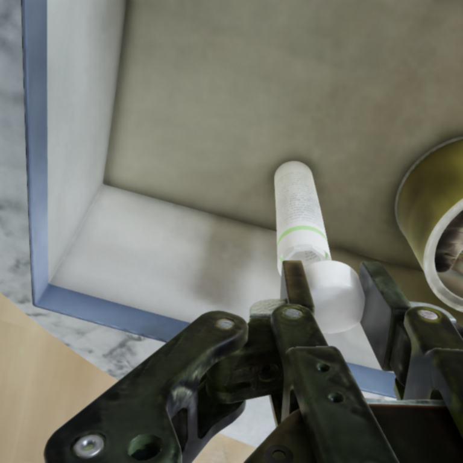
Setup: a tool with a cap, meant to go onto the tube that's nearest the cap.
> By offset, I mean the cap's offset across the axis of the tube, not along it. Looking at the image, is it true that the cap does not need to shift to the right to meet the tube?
Yes
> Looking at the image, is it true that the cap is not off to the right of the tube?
No
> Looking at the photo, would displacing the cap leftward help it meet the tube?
Yes
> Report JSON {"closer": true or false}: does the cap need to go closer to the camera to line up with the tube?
{"closer": false}
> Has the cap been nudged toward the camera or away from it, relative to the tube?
Toward it
